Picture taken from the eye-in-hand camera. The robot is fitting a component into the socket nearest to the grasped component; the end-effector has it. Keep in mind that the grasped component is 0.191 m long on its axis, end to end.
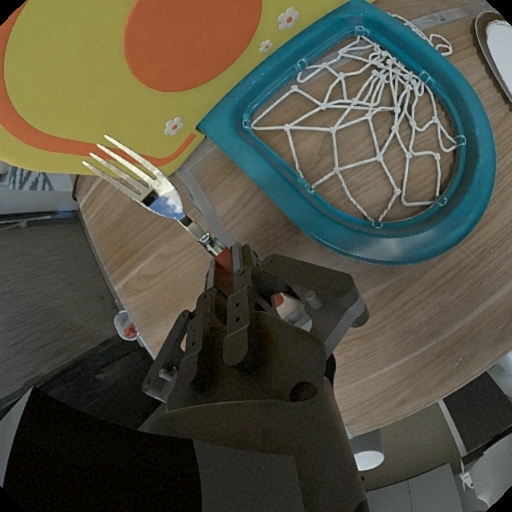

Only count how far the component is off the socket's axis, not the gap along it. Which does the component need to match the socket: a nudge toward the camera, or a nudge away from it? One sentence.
It needs a nudge toward the camera.
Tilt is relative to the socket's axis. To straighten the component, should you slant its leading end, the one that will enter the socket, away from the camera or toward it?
toward
